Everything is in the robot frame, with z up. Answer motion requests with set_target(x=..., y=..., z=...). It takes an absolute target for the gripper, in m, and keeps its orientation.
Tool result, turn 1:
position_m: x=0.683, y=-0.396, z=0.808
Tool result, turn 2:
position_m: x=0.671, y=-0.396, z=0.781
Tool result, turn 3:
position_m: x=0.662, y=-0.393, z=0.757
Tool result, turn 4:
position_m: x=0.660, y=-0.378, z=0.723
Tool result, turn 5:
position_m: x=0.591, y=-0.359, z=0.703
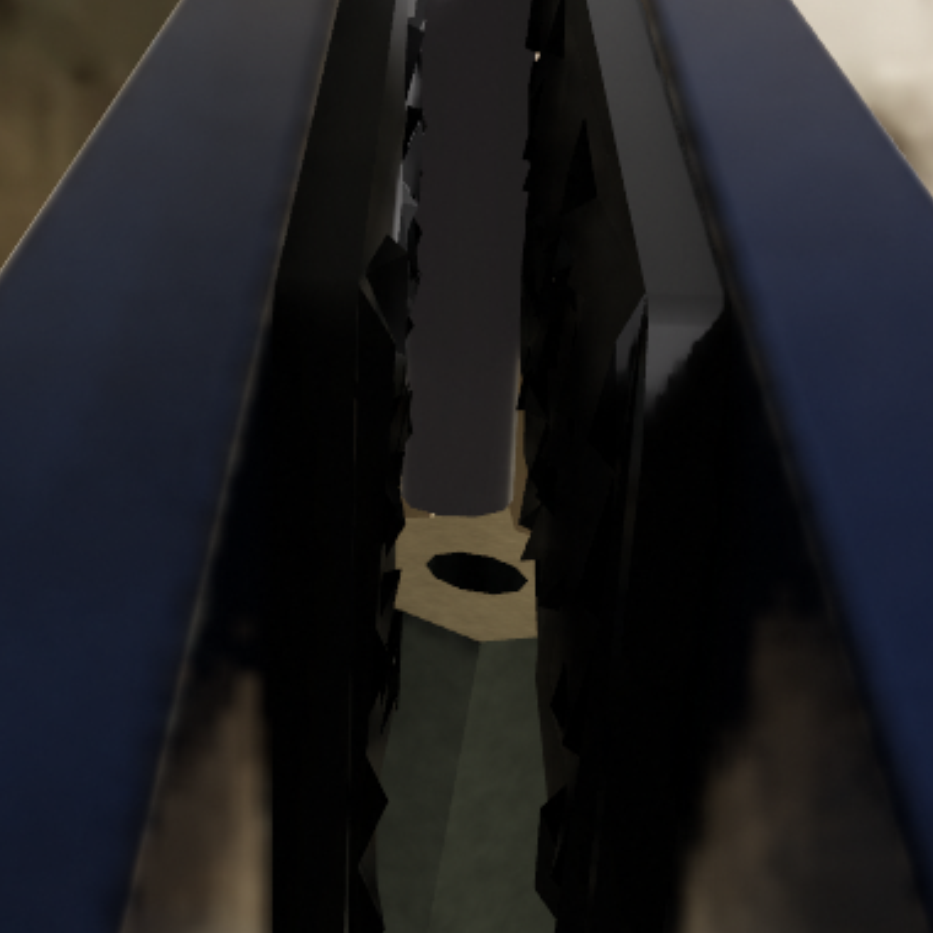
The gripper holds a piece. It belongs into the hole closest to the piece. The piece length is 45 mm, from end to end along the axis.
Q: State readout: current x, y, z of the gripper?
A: x=0.591, y=-0.359, z=0.703
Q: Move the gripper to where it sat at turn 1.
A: set_target(x=0.683, y=-0.396, z=0.808)
